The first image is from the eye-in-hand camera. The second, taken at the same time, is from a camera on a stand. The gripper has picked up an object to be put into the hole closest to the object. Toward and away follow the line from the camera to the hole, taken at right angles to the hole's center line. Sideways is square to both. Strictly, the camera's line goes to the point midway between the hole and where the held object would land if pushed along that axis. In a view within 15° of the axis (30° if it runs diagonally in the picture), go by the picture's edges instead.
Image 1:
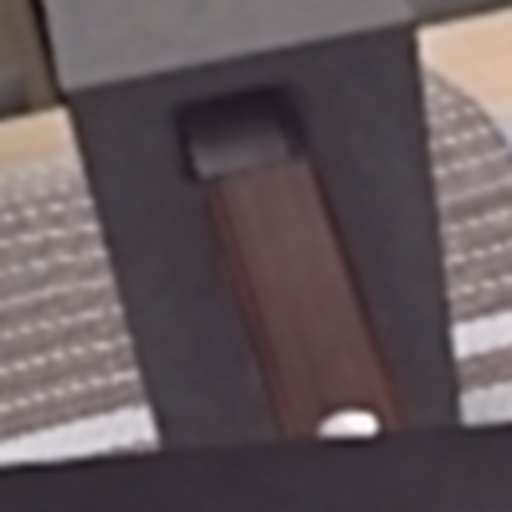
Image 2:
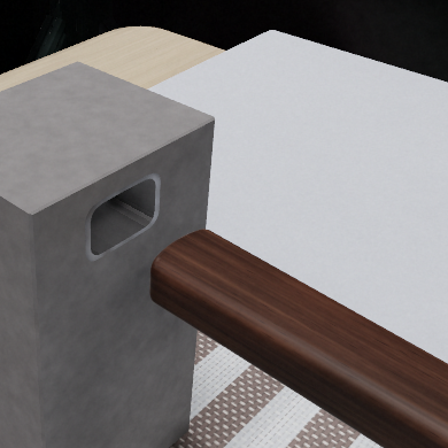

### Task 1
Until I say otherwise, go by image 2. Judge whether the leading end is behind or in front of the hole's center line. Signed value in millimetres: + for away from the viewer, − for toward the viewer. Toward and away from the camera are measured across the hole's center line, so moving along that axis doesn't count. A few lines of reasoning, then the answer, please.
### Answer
Image 2: leading end at [171, 259], hole at [124, 216]
Image 1: leading end at [264, 196], hole at [241, 131]
Let g be the gap along the axis, d the offset away from image 2's camera, and s the offset downward in image 2
s ≈ 2.6 mm
In image 2 it looks 11.4 mm out along the axis: 0.82 g + 0.57 d - 0.01 s = 11.4
In image 1 it looks 0.0 mm across the axis (right is positive): 0.62 d - 0.78 s = 0.0
Solving: g = 11.7 mm, d = 3.3 mm
Answer: 3.3
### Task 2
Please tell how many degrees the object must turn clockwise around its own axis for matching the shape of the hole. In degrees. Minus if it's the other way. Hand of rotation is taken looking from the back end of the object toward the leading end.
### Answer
1
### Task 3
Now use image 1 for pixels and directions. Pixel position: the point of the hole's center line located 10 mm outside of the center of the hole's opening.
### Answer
[252, 164]
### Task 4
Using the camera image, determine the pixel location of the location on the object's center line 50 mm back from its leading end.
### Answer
[335, 408]
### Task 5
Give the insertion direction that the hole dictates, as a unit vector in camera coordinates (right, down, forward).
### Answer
[-0.26, -0.61, 0.75]
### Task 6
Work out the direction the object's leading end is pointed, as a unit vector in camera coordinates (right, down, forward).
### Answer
[-0.25, -0.62, 0.74]
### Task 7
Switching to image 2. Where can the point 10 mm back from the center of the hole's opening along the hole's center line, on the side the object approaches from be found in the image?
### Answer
[164, 238]
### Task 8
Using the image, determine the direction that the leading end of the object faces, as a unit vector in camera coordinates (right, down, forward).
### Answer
[-0.67, -0.38, 0.63]
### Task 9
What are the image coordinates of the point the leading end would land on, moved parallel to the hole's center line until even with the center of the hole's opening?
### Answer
[125, 232]
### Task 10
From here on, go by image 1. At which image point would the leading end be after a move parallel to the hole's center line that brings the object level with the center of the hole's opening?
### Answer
[250, 157]
